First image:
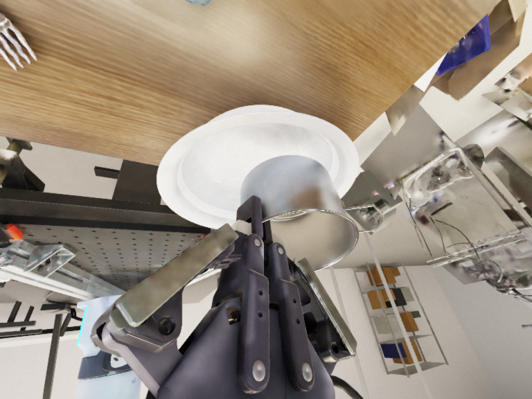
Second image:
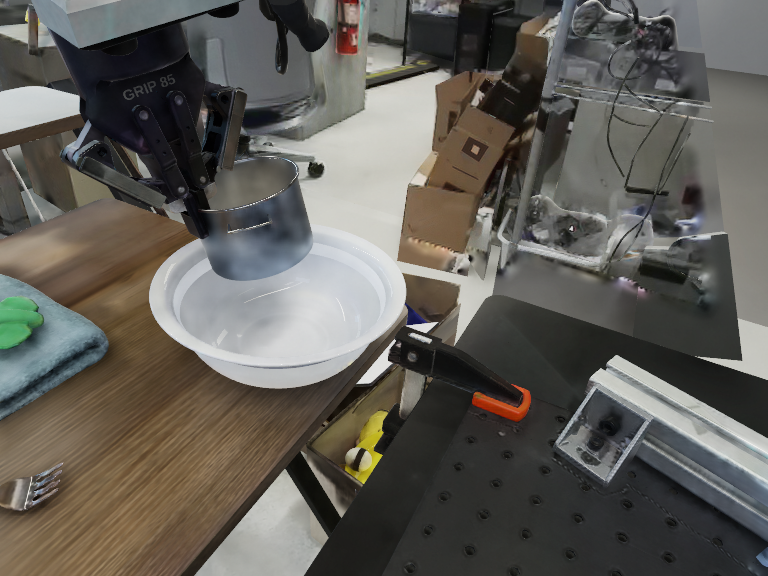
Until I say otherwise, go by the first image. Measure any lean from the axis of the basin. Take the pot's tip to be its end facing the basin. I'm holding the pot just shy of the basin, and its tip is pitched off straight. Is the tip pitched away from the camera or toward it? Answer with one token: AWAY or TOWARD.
AWAY
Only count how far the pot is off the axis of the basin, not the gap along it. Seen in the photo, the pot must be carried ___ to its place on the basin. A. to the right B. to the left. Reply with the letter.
B
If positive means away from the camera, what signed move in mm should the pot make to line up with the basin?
+19.6 mm
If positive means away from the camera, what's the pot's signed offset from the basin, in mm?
-19.6 mm
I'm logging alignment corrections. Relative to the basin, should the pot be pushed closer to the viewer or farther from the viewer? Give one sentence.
It should be pushed farther from the viewer.
